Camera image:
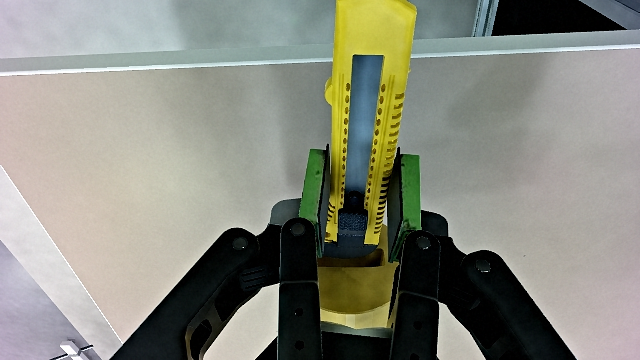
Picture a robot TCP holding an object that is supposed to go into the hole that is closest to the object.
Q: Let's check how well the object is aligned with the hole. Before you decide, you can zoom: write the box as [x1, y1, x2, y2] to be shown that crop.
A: [160, 10, 510, 360]
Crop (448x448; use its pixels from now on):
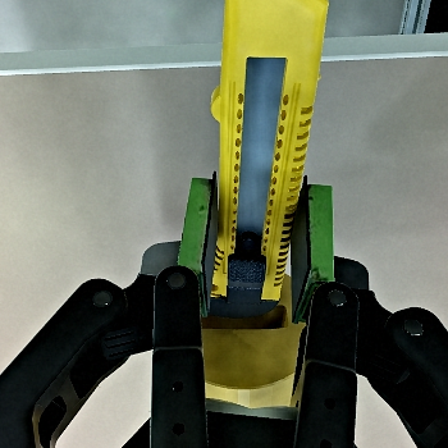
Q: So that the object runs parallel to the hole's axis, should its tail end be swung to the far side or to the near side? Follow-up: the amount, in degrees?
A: Far side, 13.9 deg
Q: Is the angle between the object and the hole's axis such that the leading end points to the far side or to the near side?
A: Far side
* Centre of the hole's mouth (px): (239, 316)
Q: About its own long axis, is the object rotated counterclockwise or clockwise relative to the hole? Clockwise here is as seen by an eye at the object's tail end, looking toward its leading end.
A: Clockwise
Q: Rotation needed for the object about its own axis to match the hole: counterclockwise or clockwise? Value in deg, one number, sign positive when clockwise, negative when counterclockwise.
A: -4.1
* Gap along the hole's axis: 7 mm
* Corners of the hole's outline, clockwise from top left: (192, 305), (285, 304), (289, 329), (191, 329)
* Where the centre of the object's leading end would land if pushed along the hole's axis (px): (231, 319)
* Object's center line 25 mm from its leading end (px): (232, 280)
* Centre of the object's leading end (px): (231, 309)
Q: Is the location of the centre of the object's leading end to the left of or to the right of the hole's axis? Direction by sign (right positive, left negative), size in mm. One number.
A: -4
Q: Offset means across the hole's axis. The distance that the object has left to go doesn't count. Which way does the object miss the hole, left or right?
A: left
